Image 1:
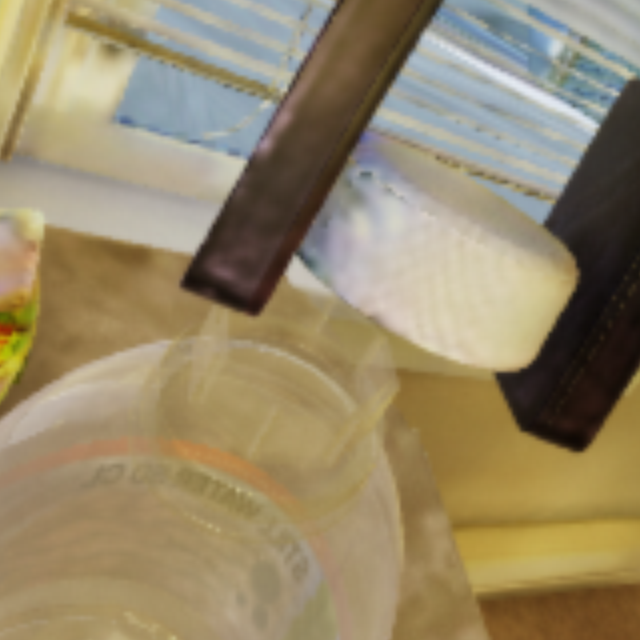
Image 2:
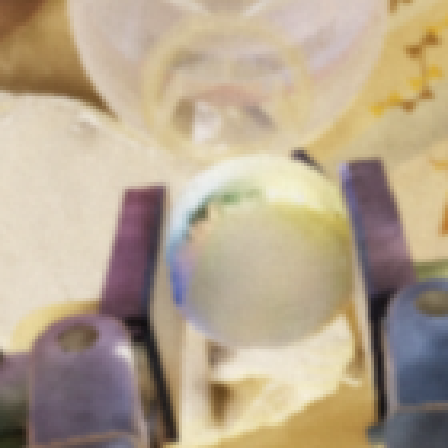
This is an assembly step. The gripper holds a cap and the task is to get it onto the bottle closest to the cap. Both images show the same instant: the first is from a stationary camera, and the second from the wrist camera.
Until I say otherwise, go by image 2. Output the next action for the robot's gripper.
Tilt the cap's back end 11.3° away from the camera, pivoting on its leading end. Shift the cap 5 mm left and 7 mm towards the camera. Then slide it straight on.
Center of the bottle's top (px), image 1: (311, 344)
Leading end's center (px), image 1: (413, 282)
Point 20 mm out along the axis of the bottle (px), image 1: (389, 211)
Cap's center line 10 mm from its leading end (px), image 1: (461, 200)
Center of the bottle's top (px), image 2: (226, 137)
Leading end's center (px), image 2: (260, 238)
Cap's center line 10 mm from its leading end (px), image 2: (261, 275)
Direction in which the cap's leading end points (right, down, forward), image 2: [0.00, -0.45, 0.89]
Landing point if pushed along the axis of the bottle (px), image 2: (258, 168)
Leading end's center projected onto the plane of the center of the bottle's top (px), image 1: (339, 399)
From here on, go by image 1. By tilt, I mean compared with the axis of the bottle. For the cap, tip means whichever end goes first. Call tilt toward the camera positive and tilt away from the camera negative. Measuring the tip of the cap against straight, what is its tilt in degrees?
+11.3°
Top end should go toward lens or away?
toward
